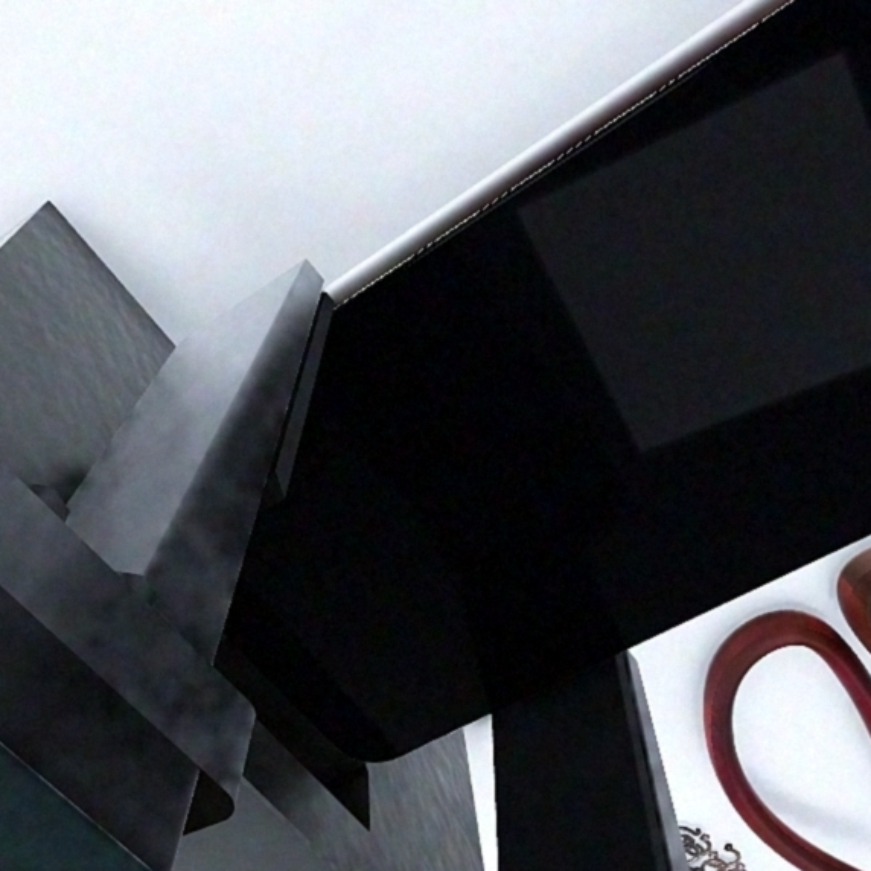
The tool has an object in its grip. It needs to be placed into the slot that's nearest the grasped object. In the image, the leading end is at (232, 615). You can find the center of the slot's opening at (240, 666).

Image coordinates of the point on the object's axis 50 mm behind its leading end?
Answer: (486, 470)

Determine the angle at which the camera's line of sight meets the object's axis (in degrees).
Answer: 58°

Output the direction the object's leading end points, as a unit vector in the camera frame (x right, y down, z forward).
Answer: [-0.79, 0.54, 0.30]

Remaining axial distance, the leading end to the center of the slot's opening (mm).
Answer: 2 mm

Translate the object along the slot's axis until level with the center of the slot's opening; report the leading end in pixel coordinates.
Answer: (224, 619)

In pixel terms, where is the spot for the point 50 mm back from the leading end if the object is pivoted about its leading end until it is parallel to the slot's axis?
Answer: (491, 471)

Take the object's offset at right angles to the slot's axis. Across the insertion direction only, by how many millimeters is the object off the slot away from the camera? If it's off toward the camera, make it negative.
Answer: +2 mm

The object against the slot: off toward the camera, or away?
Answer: away

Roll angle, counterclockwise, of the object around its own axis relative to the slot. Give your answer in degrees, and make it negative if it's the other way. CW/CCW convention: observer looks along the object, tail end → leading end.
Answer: -1

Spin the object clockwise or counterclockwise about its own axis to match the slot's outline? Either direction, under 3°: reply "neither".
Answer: neither

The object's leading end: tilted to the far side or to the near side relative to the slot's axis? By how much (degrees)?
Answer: far side, 3°

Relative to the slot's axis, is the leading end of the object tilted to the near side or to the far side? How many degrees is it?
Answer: far side, 3°

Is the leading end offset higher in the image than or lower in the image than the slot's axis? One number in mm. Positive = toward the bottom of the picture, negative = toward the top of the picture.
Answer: -8

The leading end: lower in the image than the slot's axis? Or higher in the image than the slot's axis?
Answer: higher
